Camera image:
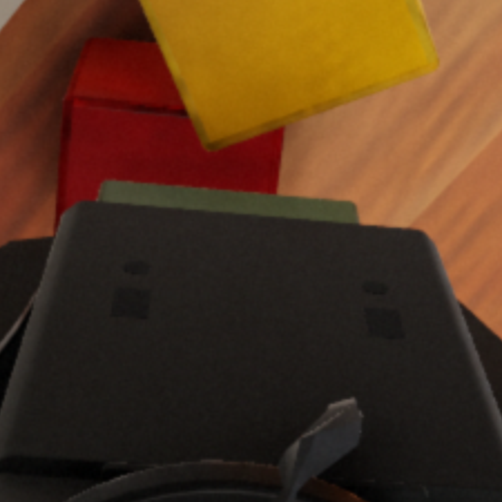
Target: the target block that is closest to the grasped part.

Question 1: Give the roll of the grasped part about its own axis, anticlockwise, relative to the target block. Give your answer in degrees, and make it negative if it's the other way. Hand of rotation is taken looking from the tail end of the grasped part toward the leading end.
0
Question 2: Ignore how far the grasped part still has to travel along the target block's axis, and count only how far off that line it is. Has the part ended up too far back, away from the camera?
No
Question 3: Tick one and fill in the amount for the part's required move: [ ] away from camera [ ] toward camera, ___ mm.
Away from camera, 3 mm
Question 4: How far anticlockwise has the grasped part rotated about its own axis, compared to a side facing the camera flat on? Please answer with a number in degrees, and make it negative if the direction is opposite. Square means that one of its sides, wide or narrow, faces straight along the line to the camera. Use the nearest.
-3
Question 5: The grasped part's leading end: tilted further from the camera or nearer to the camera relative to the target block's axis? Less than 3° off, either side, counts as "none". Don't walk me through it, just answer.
none
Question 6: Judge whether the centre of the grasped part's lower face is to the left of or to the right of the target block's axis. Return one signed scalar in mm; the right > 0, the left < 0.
+8
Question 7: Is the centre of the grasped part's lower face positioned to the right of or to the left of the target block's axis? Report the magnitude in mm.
8 mm right
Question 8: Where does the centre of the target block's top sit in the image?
(165, 208)
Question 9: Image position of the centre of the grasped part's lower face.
(219, 304)
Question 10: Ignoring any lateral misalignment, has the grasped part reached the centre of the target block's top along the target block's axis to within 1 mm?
no
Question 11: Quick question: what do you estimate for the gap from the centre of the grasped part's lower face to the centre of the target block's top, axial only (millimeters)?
33
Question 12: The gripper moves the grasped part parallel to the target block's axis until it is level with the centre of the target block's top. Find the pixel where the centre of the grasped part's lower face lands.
(225, 195)
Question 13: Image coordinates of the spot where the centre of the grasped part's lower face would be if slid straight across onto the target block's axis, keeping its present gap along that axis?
(148, 320)
